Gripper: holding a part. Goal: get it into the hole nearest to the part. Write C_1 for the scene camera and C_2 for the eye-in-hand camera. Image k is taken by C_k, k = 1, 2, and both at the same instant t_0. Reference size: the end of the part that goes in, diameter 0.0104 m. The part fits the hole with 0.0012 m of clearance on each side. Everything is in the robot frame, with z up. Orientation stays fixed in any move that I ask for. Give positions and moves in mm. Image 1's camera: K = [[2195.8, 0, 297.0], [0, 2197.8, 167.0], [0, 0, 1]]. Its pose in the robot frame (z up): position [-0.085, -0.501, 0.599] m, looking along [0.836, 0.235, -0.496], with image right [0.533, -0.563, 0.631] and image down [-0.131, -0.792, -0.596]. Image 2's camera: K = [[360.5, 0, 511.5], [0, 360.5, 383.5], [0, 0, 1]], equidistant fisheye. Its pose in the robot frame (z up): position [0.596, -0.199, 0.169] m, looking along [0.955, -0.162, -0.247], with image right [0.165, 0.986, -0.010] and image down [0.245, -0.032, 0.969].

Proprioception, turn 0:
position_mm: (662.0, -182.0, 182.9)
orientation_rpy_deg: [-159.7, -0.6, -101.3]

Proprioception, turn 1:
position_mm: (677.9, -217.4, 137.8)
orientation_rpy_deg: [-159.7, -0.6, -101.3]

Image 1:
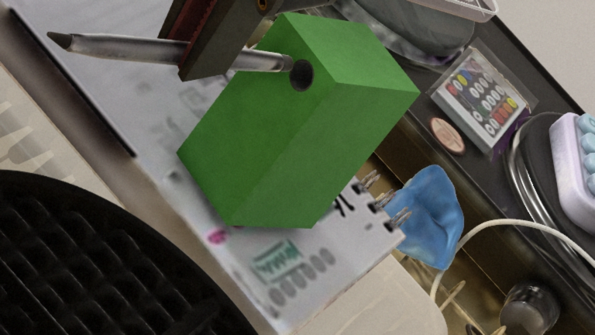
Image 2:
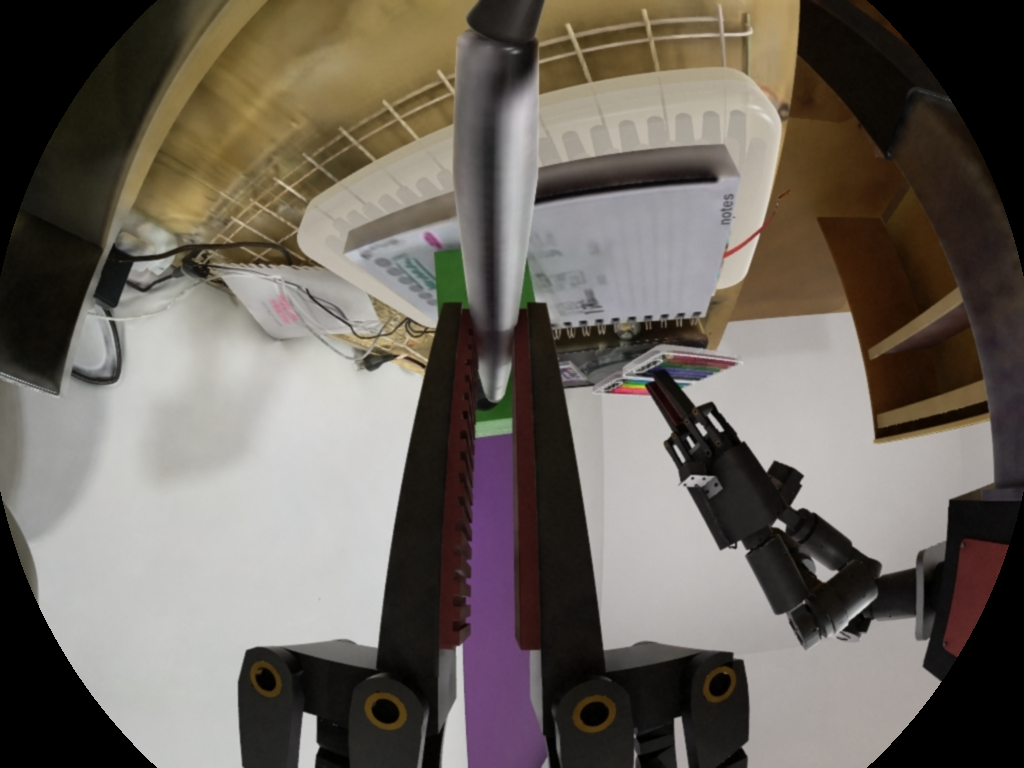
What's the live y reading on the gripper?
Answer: -217.4 mm

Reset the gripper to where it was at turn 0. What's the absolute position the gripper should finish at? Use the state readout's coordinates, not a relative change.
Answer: (662.0, -182.0, 182.9)

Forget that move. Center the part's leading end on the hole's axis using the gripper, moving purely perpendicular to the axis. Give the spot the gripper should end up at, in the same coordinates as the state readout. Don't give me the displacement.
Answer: (676.9, -222.0, 136.2)
